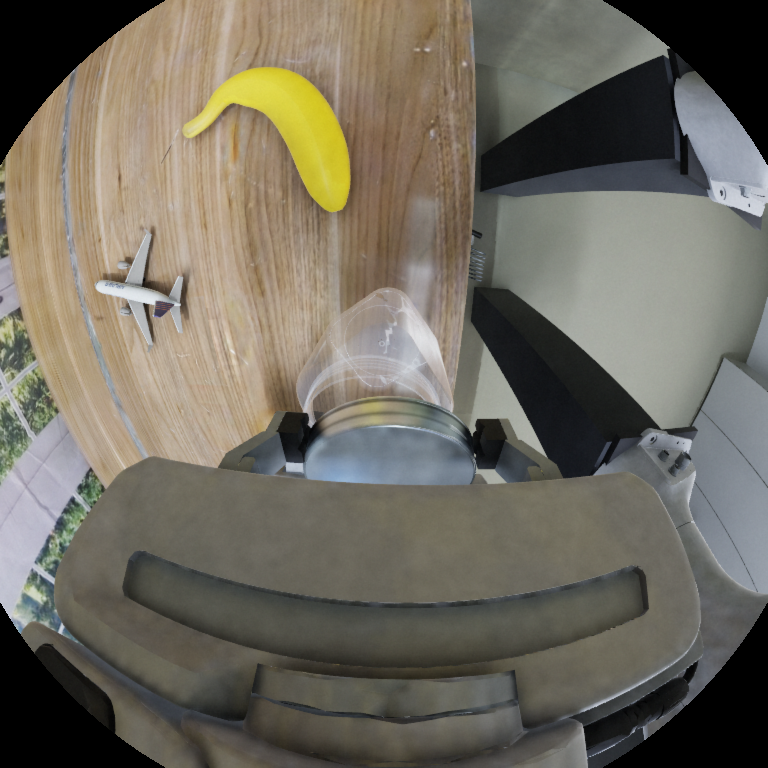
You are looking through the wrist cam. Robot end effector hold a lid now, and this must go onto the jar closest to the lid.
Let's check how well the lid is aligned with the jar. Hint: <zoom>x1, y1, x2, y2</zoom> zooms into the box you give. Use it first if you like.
<zoom>230, 260, 570, 600</zoom>
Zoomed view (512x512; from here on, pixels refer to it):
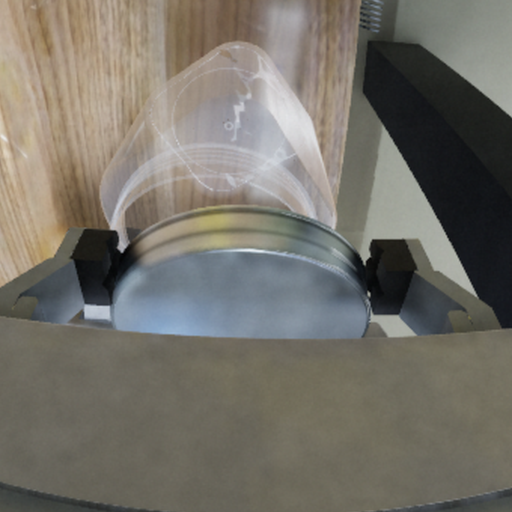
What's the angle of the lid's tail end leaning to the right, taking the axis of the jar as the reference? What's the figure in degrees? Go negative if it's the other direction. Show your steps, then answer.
Leading end at (240,294)
10 mm back along its center line: (240,320)
If it were straight, that would be at (239,316)
The difference has a component of 1.0 px to the right
At about 3.14 px/mm, that's 1.0 / 3.14 = 0.3 mm
Its tail end leans asin(0.3 / 10) = 2° that way, so its leading end points to the left
So: +2
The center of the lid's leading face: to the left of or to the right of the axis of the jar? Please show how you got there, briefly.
Leading end at (240,294), jar at (210,267)
Gap along the axis ≈ 13.2 mm
Pushed straight on, it lands at (241,269)
Its miss has a component of 31.3 px to the right
Scale that way ≈ 2.81 px/mm
Offset = 31.3 / 2.81 = 11.1 mm
So: Right
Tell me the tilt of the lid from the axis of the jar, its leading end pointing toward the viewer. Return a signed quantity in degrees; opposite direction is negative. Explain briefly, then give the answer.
If it were straight, the lid would be seen about 44° from end-on
It's seen about 55° from end-on
Its tail end leans 55 - 44 = 11° away from the viewer, so its leading end points toward the viewer
So: +11
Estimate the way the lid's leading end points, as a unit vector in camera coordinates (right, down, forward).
[0.03, -0.66, 0.75]
